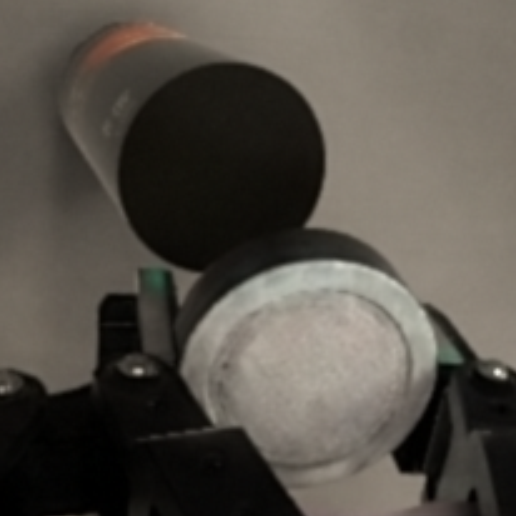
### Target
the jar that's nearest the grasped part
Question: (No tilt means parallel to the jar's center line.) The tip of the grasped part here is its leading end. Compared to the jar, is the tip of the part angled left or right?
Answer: Right.
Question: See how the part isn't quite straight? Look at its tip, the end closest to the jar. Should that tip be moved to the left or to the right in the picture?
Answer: Left
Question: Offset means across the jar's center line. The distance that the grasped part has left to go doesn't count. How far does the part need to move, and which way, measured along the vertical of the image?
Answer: 21 mm toward the top
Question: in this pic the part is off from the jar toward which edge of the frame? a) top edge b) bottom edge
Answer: b
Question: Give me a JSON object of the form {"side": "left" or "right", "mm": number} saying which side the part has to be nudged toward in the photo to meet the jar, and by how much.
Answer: {"side": "left", "mm": 4}
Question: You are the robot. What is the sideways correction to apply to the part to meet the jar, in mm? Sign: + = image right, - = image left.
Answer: -4 mm
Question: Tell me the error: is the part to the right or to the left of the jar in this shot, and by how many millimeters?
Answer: To the right, 4 millimeters
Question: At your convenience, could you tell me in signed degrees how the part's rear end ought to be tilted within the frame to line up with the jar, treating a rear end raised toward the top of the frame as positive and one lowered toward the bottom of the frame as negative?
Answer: +5°
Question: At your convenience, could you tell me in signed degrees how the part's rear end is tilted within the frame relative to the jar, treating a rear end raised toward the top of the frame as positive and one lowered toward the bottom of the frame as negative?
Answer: -5°
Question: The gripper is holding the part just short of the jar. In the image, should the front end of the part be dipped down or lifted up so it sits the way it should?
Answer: down
